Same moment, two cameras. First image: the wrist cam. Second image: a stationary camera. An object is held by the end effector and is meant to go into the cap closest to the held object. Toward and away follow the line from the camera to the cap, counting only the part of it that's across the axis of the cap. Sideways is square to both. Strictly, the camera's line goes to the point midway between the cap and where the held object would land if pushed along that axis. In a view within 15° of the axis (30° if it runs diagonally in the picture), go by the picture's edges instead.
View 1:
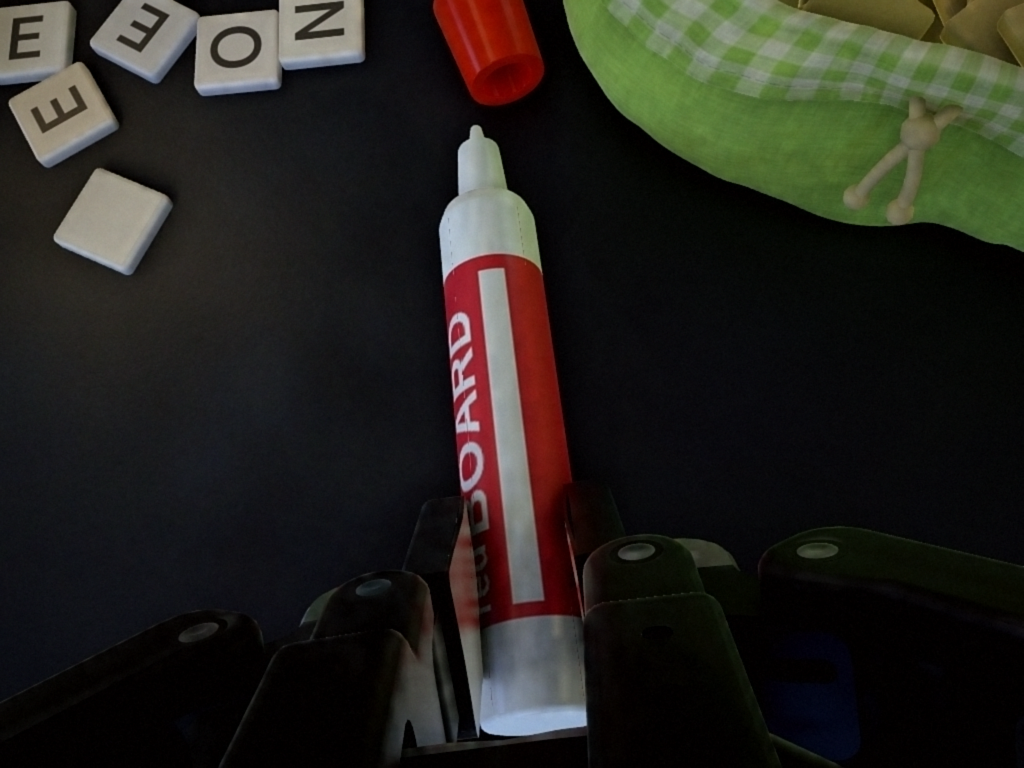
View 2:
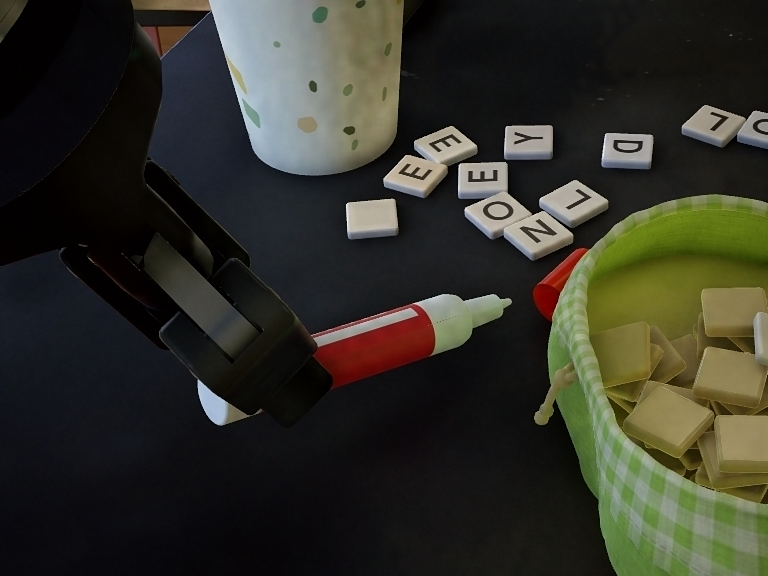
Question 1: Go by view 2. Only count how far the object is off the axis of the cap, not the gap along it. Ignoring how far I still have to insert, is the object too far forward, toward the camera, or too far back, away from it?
It's too far back.

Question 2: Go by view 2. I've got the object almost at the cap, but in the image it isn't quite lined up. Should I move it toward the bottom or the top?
bottom

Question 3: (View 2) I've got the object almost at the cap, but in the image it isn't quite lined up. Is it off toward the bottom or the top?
top

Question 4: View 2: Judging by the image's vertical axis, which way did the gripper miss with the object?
Up

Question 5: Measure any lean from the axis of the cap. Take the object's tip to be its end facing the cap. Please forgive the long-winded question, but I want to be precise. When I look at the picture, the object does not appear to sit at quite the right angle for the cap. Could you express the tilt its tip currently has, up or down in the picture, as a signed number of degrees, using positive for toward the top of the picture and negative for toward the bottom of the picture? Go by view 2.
-16°

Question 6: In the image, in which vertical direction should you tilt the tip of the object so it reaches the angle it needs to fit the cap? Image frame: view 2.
Up
